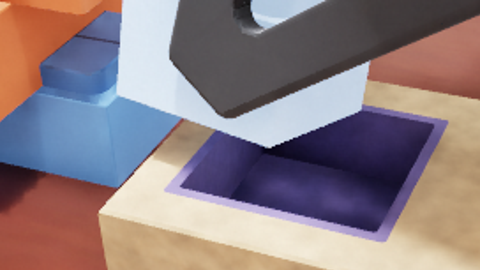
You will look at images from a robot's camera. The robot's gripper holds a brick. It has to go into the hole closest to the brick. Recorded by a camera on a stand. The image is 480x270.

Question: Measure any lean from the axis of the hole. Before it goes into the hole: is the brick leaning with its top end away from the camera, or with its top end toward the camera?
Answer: away
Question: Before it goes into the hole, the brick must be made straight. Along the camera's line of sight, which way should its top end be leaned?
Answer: Toward the camera
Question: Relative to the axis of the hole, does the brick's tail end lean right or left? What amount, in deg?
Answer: Right, 9.2°
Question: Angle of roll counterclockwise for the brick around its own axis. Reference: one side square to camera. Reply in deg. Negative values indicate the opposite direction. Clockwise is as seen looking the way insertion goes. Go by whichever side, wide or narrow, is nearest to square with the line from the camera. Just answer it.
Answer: -31.8
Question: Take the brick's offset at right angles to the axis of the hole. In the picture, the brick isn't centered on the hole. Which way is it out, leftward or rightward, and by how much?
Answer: Leftward, 12.1 mm
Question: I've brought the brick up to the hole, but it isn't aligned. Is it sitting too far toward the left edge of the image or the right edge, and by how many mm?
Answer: The left edge, 12.1 mm
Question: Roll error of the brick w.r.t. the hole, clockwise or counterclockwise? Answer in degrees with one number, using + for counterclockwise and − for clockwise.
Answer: -10.2
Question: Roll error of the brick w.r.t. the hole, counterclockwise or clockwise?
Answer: Clockwise
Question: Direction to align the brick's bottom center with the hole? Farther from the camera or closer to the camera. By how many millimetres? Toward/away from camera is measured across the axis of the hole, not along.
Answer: Closer, 7.1 mm
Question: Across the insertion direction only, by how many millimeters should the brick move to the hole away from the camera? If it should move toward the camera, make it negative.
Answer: -7.1 mm
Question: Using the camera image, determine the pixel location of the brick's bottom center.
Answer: (242, 103)
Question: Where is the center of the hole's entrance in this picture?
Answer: (312, 154)
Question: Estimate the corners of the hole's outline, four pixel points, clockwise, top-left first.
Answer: (261, 90), (436, 124), (376, 233), (178, 187)
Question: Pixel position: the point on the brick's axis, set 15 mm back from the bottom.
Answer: (253, 18)
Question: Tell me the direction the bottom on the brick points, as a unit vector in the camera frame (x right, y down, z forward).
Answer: [-0.14, 0.89, 0.43]
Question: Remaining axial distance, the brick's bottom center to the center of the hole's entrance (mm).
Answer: 6.5 mm
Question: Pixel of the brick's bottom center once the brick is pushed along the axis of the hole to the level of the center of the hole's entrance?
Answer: (244, 134)
